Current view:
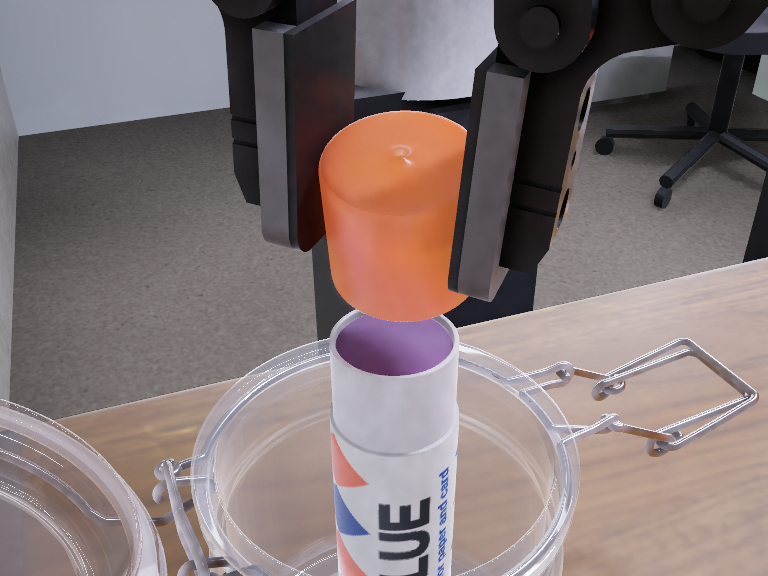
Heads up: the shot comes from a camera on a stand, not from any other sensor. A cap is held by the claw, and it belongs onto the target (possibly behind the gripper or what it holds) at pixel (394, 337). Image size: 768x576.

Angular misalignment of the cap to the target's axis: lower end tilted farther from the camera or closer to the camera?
Farther
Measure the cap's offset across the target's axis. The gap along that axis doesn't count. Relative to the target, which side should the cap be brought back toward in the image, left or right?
Left
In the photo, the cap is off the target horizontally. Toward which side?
The right side
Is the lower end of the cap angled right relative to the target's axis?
Yes
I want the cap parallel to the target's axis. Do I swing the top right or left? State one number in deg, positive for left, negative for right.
-2
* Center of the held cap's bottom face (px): (405, 264)
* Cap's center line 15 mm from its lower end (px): (403, 203)
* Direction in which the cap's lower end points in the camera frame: [0.05, 0.66, 0.75]
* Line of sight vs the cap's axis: 43 deg
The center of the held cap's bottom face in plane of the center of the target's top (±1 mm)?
No
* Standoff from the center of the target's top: 17 mm
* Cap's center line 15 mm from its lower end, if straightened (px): (406, 189)
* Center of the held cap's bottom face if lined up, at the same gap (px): (394, 263)
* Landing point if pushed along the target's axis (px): (405, 338)
